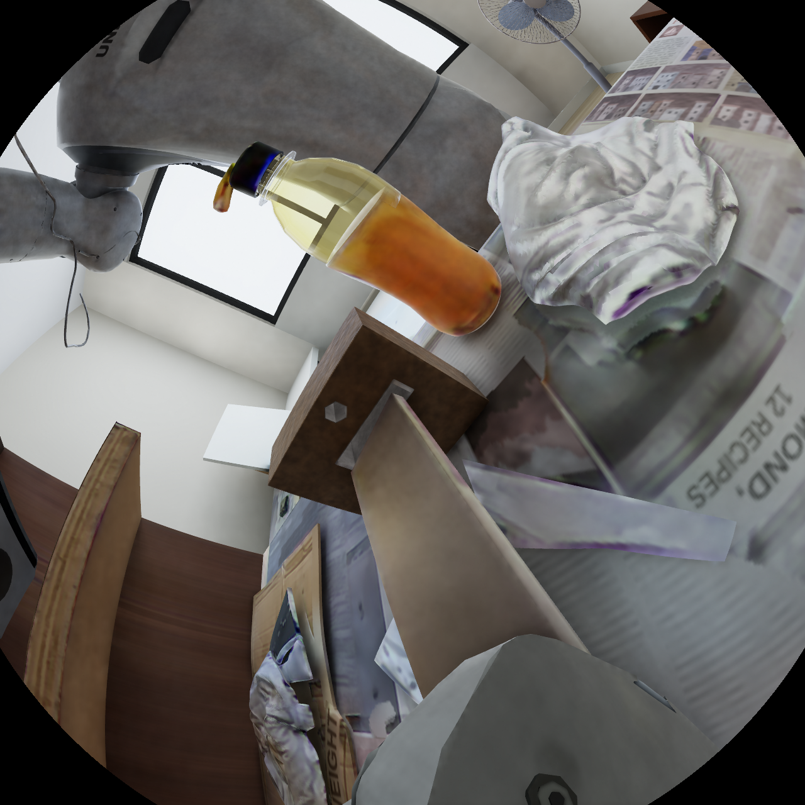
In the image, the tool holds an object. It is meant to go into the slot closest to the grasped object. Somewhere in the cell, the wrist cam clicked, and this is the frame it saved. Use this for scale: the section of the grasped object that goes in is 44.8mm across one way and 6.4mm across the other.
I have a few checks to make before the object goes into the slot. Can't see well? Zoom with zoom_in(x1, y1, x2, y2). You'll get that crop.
zoom_in(220, 290, 660, 730)
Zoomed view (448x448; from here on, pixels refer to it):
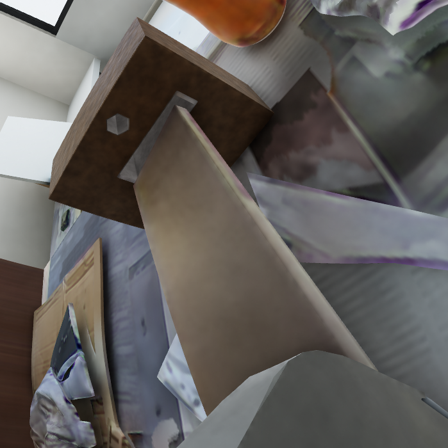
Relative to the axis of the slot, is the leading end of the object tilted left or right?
left
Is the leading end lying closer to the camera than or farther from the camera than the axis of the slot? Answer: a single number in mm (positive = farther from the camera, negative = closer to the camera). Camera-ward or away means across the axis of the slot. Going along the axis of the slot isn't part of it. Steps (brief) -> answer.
Leading end at (158, 148), slot at (155, 141)
Gap along the axis ≈ 2.9 mm
Pushed straight in, it lands at (157, 144)
Its miss has a component of 3.7 px farther from the camera
Scale that way ≈ 1.74 px/mm
Offset = 3.7 / 1.74 = 2.1 mm
=> 2.1
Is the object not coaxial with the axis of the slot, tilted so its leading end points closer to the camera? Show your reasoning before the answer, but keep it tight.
Leading end at (158, 148)
50 mm back along its center line: (190, 219)
If it were straight, that would be at (184, 230)
The difference has a component of 8.7 px closer to the camera
At about 1.8 px/mm, that's 8.7 / 1.8 = 4.8 mm
Its rear end leans asin(4.8 / 50) = 6° that way, so its leading end points farther from the camera
=> no
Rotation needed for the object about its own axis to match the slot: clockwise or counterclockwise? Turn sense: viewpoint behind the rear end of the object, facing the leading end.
clockwise
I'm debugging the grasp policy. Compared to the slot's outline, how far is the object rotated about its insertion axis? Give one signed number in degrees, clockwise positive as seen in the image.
-5°
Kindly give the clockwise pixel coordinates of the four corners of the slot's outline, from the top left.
(175, 94), (194, 104), (138, 181), (119, 174)
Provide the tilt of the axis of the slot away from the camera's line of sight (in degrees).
36
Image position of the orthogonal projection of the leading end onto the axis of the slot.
(156, 144)
